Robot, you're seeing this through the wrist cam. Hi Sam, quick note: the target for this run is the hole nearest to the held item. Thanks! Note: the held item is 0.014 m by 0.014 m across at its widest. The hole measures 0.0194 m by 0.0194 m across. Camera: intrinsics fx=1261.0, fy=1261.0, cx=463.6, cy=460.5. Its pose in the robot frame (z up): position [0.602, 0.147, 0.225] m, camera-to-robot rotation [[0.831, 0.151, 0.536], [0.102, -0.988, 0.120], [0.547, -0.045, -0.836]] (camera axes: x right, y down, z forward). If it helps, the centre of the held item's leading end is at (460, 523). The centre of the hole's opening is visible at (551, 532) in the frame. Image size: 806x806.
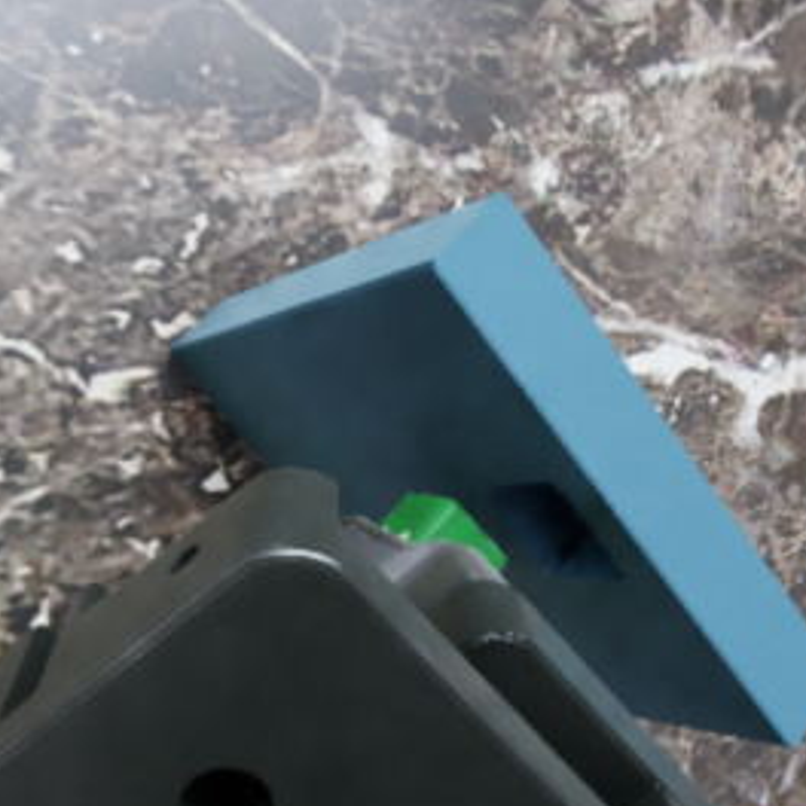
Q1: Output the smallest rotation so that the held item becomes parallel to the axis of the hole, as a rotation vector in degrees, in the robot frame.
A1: [-6, 5, -3]
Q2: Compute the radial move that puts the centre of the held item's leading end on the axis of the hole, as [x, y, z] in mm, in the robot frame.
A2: [6.8, -5.5, 7.5]
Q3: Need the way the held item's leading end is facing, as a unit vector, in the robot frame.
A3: [0.58, 0.80, 0.13]
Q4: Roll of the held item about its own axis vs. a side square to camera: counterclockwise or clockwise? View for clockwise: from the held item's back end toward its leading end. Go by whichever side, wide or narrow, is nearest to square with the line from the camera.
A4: clockwise
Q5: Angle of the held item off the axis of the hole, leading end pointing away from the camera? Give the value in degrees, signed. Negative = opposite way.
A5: -8
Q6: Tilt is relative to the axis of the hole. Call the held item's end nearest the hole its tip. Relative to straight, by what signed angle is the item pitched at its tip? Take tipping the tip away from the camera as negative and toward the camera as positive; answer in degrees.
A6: +8°
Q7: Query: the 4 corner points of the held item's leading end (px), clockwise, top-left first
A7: (409, 487), (453, 495), (512, 561), (466, 549)
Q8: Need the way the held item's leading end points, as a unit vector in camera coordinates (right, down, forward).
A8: [0.63, -0.71, 0.30]
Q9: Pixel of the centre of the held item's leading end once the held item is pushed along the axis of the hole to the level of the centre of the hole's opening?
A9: (489, 490)
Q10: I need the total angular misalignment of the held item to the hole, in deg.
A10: 8 degrees
